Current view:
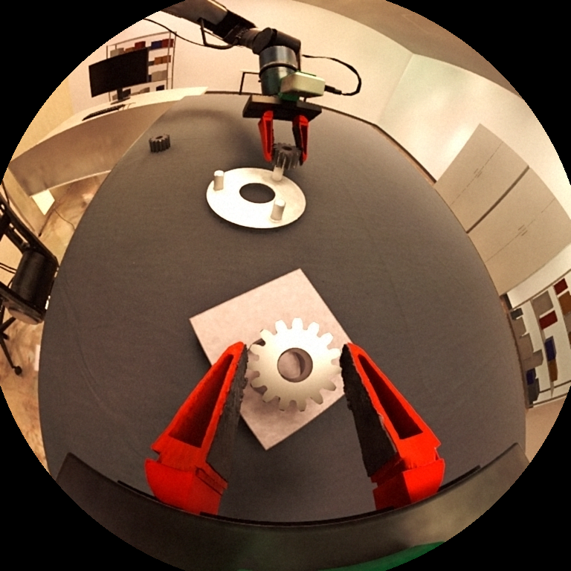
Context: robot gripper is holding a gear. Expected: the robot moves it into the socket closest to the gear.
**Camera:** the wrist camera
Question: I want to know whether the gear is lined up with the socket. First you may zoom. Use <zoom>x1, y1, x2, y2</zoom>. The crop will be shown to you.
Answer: <zoom>200, 300, 340, 440</zoom>
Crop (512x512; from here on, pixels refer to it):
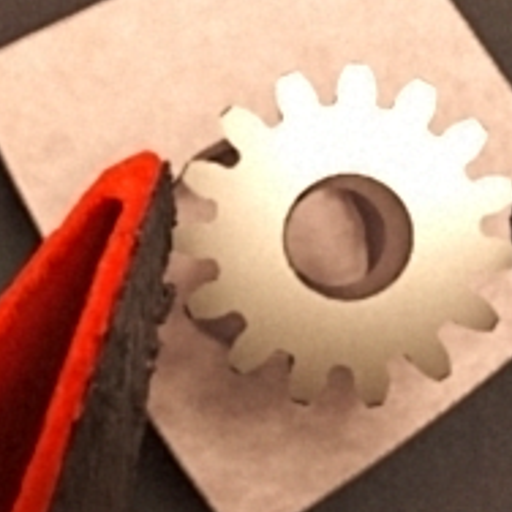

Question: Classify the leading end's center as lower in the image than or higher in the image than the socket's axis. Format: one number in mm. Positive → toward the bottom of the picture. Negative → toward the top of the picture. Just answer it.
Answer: +3.0

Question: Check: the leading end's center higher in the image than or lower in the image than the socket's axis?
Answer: Lower

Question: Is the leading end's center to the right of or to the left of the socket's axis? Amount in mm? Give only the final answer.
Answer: 2.9 mm right

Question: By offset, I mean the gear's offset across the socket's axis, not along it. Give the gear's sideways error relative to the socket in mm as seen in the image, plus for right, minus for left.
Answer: +2.9 mm

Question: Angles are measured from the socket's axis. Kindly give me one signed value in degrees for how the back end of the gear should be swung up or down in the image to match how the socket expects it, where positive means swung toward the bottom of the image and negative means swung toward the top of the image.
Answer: -7°

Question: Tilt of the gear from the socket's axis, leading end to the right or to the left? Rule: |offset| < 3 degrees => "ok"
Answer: Right

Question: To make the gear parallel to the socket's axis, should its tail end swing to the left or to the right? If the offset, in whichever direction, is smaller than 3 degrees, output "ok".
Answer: Right
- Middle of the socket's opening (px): [276, 240]
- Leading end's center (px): [335, 236]
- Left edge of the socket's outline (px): [156, 233]
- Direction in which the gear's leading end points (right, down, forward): [-0.03, 0.37, 0.93]

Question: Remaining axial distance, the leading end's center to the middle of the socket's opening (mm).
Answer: Unclear from nearly end-on: about 25 to 41 mm. A side view would settle it.
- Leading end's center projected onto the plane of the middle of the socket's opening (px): [291, 256]
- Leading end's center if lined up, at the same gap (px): [317, 216]
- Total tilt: 13 degrees
